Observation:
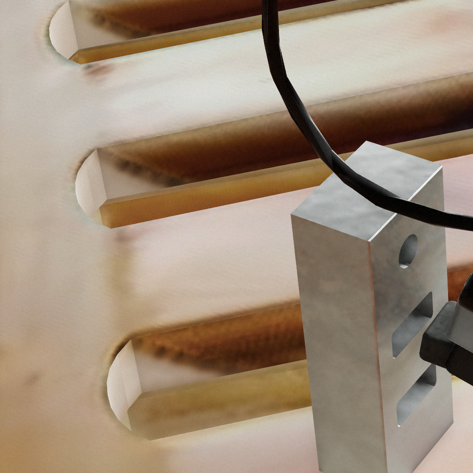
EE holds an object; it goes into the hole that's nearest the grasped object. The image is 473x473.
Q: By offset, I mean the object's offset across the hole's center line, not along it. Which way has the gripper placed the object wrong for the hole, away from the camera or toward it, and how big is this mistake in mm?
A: Away from the camera, 2 mm.

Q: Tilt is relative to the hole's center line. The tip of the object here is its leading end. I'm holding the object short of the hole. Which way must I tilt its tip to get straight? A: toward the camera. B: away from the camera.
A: B

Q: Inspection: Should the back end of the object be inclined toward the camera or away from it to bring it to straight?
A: The back end should be inclined 11° toward the camera.

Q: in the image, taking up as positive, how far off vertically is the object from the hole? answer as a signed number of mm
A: +2 mm
